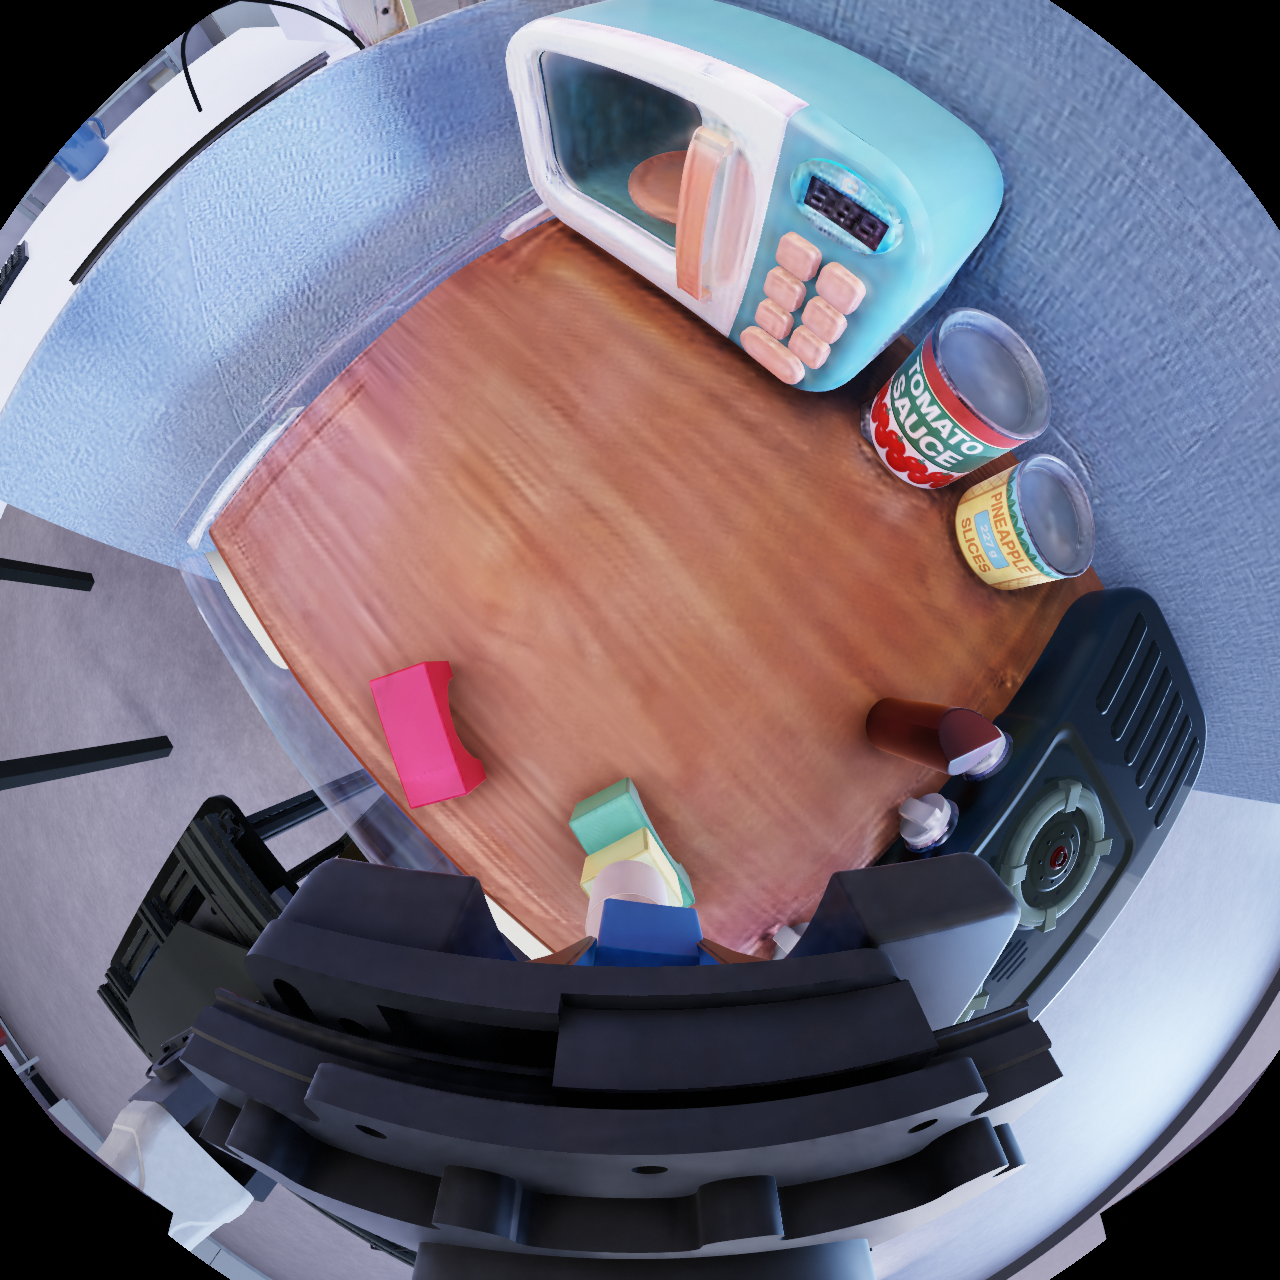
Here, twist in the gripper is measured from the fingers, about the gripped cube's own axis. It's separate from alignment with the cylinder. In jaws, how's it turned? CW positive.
+9°

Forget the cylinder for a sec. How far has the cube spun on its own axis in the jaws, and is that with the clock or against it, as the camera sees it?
9 degrees with the clock

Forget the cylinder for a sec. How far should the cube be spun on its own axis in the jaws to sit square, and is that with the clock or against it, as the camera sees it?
9 degrees against the clock

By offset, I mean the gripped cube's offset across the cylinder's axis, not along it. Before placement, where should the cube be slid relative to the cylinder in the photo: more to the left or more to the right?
It should be slid more to the left.

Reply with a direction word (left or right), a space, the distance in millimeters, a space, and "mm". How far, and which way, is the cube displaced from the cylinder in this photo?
right 5.0 mm

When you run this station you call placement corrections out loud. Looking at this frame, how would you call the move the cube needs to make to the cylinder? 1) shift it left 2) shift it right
1
